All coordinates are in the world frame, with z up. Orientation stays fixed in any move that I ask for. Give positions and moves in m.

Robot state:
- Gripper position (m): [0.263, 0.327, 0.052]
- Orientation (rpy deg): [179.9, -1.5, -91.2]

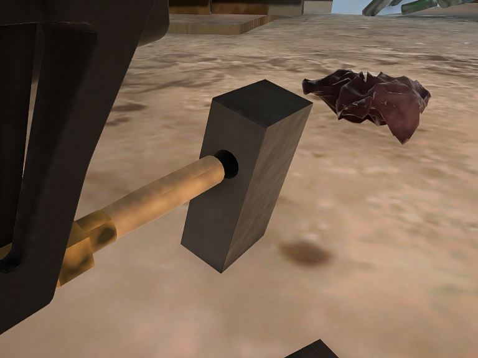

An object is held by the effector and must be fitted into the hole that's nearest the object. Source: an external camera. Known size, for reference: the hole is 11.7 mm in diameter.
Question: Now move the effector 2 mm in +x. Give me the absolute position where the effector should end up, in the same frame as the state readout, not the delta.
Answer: [0.265, 0.327, 0.052]
